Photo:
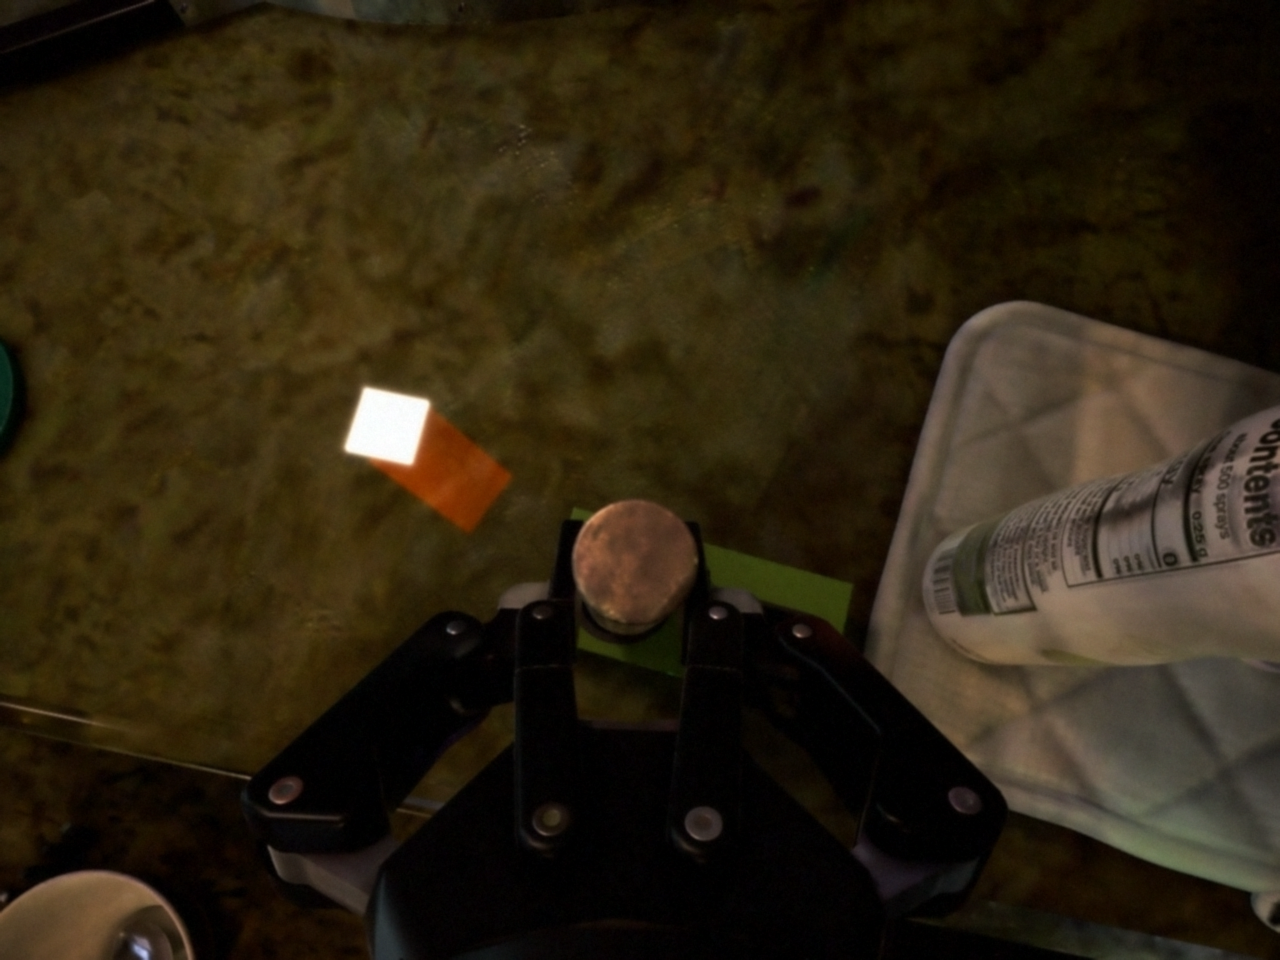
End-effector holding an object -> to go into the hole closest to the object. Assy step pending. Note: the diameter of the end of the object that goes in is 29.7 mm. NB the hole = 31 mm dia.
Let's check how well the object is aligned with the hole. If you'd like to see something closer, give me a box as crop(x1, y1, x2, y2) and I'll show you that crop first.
crop(530, 490, 720, 680)
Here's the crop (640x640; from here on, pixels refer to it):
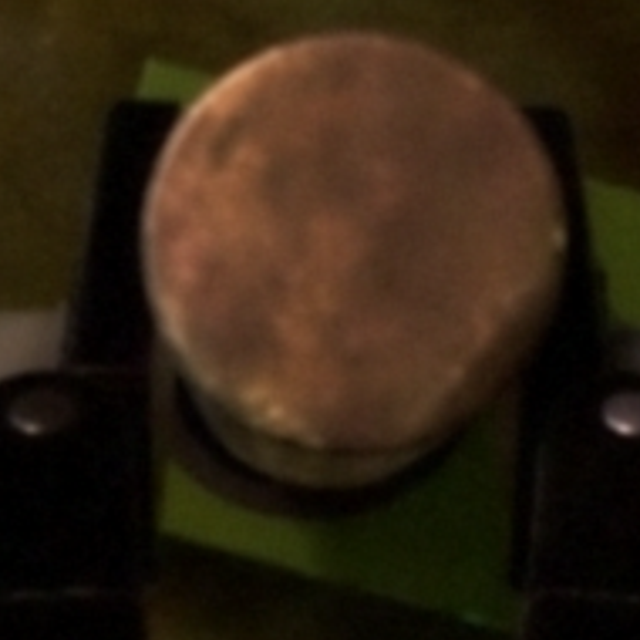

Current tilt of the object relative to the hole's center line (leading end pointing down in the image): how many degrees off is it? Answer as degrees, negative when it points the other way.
0

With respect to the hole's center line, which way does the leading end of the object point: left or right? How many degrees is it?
Left, 1°

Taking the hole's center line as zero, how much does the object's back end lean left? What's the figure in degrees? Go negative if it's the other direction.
-1
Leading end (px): (330, 335)
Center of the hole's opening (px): (310, 333)
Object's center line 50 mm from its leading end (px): (341, 280)
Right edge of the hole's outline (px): (465, 334)
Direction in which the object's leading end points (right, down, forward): [-0.03, 0.23, 0.97]
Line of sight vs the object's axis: 5°
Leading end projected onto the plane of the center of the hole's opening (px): (330, 337)
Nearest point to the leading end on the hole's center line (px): (309, 331)
